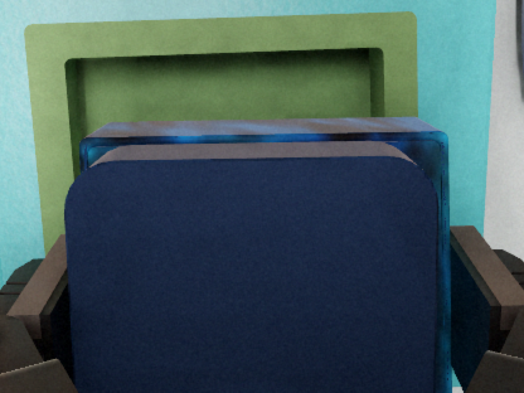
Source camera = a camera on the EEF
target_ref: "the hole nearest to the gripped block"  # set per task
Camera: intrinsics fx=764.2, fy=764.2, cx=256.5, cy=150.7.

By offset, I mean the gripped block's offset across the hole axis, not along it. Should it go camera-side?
Yes.

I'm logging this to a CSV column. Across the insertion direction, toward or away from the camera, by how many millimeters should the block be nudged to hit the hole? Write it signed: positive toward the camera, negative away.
11.2

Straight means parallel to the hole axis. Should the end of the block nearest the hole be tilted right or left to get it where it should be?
left

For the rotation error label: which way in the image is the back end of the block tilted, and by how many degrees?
Left, 3°

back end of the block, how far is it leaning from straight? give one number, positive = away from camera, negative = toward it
-6°

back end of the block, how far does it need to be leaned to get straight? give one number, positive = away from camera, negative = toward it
+6°

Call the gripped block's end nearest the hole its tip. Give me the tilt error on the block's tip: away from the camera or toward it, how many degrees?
Away from the camera, 6°

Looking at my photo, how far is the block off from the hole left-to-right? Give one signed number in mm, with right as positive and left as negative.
+4.4 mm
